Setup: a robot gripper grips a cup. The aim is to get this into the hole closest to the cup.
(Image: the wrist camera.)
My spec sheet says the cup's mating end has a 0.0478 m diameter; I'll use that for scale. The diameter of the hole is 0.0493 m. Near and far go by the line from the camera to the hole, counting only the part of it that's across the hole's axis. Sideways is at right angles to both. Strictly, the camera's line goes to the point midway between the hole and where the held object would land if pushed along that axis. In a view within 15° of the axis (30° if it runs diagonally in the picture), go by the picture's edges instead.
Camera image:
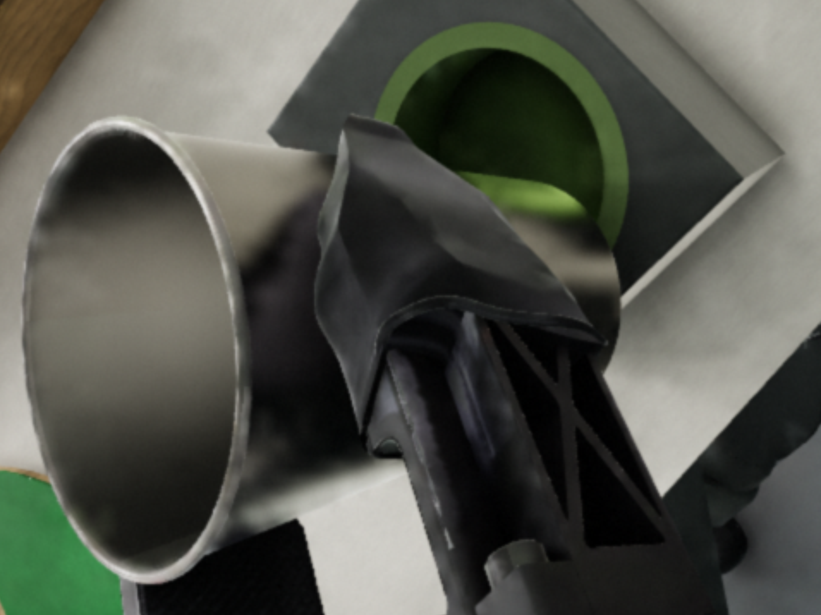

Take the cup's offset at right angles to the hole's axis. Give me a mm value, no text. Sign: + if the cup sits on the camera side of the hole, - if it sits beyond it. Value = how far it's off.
2.4
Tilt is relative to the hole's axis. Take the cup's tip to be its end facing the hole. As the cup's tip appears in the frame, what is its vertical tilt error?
Tip tilted down
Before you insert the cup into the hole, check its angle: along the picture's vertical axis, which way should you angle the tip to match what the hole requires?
Up
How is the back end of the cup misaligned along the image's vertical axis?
Tilted up
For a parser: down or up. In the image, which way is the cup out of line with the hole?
down
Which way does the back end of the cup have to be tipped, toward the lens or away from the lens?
Toward the lens
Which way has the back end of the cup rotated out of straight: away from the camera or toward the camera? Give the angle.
Away from the camera, 10°
